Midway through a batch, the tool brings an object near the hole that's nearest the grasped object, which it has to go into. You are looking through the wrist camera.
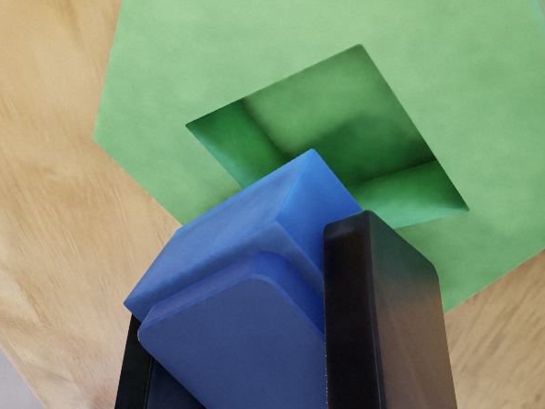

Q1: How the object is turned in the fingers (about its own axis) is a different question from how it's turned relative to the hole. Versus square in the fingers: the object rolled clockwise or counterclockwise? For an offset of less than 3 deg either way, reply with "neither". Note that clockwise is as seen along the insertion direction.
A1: Counterclockwise
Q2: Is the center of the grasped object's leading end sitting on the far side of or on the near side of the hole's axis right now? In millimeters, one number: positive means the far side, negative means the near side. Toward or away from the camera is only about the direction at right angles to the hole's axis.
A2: 16.5
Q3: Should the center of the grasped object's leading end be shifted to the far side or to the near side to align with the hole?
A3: Near side
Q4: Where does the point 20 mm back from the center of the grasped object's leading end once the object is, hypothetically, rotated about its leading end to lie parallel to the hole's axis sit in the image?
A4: (263,368)
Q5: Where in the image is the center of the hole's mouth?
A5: (324,167)
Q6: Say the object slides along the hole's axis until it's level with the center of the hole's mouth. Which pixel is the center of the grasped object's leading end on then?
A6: (308,229)
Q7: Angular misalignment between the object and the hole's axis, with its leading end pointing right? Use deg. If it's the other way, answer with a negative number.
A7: 3.3
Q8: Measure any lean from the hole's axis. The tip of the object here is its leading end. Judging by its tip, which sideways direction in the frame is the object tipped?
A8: Right
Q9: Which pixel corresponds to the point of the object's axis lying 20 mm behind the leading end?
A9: (261,349)
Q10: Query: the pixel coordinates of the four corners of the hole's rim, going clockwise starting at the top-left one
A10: (184,124), (361,42), (470,210), (300,250)
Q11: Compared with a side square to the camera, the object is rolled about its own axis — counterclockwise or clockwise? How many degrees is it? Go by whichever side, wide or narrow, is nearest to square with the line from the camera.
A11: Clockwise, 33.5 deg
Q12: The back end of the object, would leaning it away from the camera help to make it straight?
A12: Yes
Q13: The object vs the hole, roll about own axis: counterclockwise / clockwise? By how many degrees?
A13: Counterclockwise, 7.2 deg
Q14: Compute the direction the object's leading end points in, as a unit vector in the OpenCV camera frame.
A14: [0.27, -0.52, 0.81]
